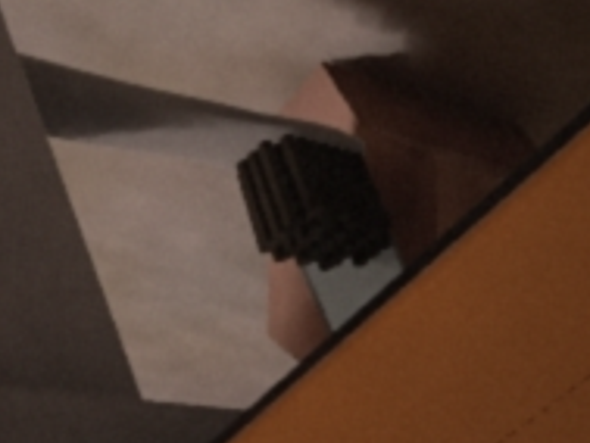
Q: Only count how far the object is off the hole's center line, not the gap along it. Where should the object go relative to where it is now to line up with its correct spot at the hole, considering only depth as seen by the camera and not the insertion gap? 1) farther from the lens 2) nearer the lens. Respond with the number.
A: 1
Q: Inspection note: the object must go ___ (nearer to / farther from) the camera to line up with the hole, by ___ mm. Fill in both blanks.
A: Farther from, 6.6 mm
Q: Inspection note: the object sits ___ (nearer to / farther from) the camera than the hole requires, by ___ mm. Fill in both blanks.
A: Nearer to, 6.6 mm
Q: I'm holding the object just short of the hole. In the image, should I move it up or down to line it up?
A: down
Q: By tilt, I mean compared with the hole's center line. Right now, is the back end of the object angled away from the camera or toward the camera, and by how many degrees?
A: Toward the camera, 5.7 degrees
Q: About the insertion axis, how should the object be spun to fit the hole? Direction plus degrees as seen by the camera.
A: CCW 6.9°
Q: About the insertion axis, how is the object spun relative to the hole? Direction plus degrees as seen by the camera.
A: CW 6.9°
